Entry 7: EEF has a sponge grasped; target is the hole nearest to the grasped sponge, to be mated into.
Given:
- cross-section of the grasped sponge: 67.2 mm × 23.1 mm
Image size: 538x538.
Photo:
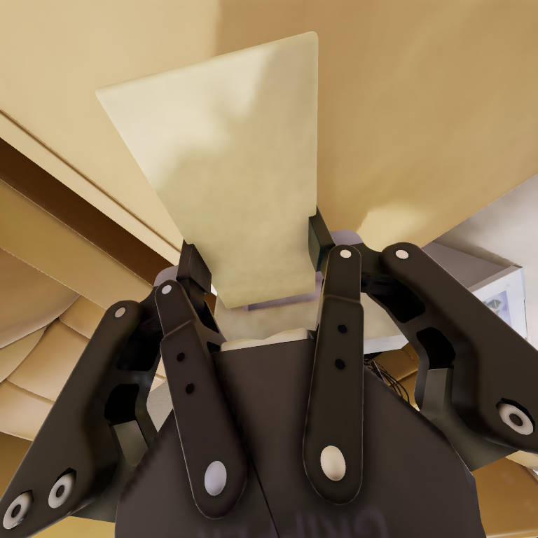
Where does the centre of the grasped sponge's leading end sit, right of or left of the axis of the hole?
Left
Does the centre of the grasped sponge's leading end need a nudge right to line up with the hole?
Yes
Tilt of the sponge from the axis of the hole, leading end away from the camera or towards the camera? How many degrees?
3° towards
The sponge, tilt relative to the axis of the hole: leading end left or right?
Right
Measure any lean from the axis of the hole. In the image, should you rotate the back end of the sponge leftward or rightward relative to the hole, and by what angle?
Rightward, 2°
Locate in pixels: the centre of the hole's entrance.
[288, 288]
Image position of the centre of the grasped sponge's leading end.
[269, 289]
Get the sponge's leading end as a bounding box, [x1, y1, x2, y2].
[226, 271, 315, 310]
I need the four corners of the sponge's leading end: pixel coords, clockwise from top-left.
[228, 287], [307, 271], [315, 292], [226, 310]
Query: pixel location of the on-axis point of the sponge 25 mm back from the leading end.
[262, 266]
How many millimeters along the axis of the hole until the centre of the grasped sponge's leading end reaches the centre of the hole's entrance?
2.0 mm
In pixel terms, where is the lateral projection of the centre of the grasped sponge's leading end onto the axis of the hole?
[288, 287]
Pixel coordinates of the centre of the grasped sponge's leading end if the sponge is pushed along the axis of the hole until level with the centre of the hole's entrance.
[269, 291]
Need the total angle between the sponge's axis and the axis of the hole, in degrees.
4
